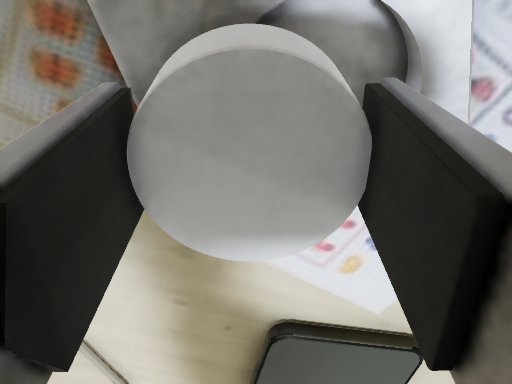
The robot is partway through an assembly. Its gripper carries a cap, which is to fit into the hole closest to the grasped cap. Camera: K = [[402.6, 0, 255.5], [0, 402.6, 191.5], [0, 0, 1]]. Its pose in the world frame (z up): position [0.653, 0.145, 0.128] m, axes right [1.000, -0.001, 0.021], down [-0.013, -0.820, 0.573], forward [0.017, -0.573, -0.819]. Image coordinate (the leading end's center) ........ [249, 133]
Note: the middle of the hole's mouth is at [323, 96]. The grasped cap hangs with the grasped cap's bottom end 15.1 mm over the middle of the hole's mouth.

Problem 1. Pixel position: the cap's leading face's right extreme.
[353, 109]
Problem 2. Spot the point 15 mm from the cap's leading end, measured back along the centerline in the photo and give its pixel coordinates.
[250, 162]
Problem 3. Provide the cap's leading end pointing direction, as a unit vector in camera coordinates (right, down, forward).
[-0.02, -0.55, 0.83]
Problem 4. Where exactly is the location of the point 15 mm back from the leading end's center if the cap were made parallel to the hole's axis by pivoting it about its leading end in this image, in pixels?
[250, 163]
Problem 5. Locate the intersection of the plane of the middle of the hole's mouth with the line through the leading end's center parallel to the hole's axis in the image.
[249, 109]
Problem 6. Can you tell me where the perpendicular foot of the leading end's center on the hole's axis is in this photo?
[332, 118]
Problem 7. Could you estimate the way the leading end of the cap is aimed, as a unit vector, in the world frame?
[0.00, -0.02, -1.00]
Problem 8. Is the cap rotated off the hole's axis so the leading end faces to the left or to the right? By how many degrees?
0°
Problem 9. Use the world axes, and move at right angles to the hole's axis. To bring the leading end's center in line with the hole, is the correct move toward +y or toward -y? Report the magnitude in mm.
+y, 3.8 mm
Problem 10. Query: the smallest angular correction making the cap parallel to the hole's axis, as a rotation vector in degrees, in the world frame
[1, 0, 0]
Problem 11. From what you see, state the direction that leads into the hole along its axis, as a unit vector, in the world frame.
[0.00, 0.00, -1.00]
